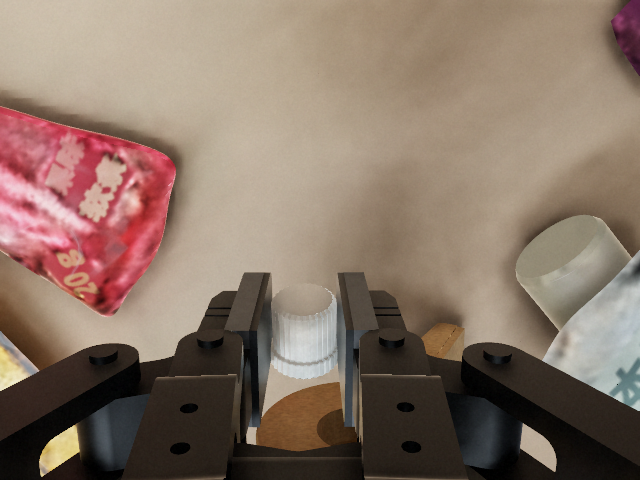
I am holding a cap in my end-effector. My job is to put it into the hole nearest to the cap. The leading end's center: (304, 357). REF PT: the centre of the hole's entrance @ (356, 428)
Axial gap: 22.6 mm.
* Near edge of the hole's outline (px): (358, 452)
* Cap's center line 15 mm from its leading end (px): (304, 309)
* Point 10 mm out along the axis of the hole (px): (357, 395)
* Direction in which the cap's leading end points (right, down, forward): [-0.01, 0.88, 0.48]
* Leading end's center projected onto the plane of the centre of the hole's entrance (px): (305, 435)
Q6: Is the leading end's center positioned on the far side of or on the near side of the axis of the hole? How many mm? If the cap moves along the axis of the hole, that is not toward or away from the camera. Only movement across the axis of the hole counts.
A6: Near side, 3 mm
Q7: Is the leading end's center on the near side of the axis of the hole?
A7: Yes
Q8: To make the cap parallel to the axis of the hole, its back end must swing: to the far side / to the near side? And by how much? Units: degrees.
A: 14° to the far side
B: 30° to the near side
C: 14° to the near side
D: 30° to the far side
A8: A
